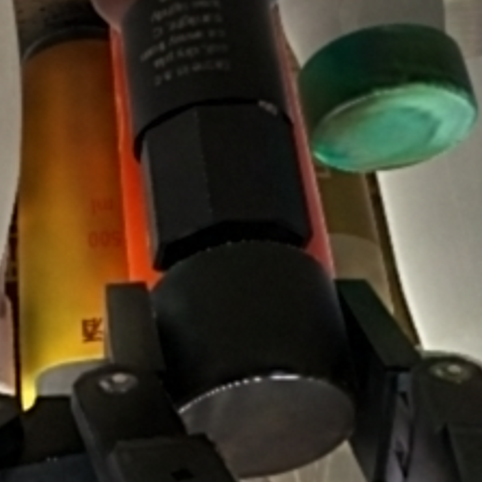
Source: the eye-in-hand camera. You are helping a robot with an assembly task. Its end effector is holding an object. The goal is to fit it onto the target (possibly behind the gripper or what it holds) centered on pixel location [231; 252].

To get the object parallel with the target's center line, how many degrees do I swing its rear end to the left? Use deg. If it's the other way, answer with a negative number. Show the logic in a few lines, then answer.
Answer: Leading end at (238, 306)
20 mm back along its center line: (256, 403)
If it were straight, that would be at (253, 418)
The difference has a component of 4.3 px to the right
At about 6.06 px/mm, that's 4.3 / 6.06 = 0.7 mm
Its rear end leans asin(0.7 / 20) = 2° that way, so its leading end points to the left
=> 2
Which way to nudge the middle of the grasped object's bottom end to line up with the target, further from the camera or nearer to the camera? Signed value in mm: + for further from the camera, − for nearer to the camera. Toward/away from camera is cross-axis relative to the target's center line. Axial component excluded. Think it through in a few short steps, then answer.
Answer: Leading end at (238, 306), target at (231, 252)
Gap along the axis ≈ 8.7 mm
Pushed straight on, it lands at (232, 261)
Its miss has a component of 8.4 px further from the camera
Scale that way ≈ 2.22 px/mm
Offset = 8.4 / 2.22 = 3.8 mm
=> -3.8
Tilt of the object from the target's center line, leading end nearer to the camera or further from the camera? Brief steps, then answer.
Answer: If it were straight, the object would be seen about 70° from end-on
It's seen about 52° from end-on
Its rear end leans 70 - 52 = 18° nearer to the camera, so its leading end points further from the camera
=> Further
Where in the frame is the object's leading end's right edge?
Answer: (335, 290)
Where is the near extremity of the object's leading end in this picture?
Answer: (228, 241)
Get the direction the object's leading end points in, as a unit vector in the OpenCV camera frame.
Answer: [-0.06, -0.79, 0.61]
